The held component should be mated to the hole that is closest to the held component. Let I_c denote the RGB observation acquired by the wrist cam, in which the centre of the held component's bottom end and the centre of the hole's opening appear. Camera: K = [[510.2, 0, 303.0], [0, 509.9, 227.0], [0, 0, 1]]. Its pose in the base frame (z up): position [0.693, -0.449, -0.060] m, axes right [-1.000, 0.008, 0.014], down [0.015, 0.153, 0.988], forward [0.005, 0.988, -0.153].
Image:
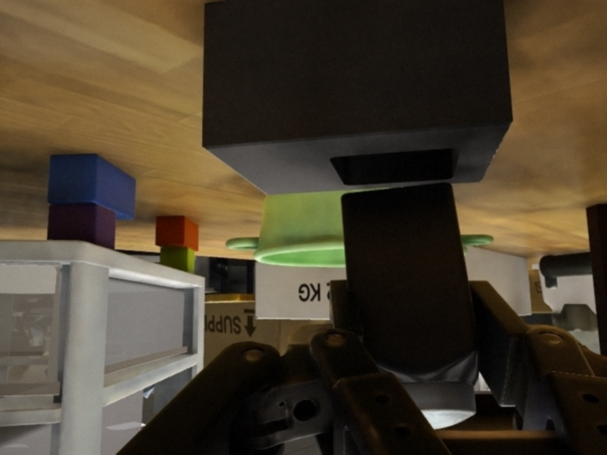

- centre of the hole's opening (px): [395, 169]
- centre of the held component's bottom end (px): [397, 210]
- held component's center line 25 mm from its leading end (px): [404, 278]
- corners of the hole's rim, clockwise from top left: [328, 157], [461, 147], [452, 179], [344, 185]
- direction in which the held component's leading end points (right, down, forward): [-0.01, -0.91, 0.40]
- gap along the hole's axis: 12.4 mm
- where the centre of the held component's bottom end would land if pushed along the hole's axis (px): [396, 175]
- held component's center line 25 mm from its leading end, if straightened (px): [400, 282]

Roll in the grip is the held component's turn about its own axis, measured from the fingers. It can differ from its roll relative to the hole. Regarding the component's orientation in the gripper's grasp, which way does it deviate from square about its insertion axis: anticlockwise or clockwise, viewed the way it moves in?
Anticlockwise

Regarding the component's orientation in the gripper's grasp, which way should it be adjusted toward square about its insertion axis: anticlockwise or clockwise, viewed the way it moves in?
Clockwise

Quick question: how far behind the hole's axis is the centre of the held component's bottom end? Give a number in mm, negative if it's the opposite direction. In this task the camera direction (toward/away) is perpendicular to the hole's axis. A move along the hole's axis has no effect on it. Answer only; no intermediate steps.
8.8

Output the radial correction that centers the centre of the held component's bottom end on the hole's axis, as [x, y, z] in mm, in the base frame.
[1.7, -8.6, 0.0]

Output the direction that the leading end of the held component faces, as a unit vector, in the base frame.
[0.00, 0.26, -0.97]

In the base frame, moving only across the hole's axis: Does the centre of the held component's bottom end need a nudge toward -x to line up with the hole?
no

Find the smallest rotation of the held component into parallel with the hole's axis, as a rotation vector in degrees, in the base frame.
[-15, 0, 0]

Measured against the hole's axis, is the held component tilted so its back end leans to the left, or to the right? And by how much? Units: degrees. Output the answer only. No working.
3 degrees right

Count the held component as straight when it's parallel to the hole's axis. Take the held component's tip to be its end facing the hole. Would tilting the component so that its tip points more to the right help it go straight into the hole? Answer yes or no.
yes

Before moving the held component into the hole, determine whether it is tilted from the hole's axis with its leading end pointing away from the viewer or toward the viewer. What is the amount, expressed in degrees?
15 degrees away

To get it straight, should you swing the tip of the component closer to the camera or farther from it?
closer
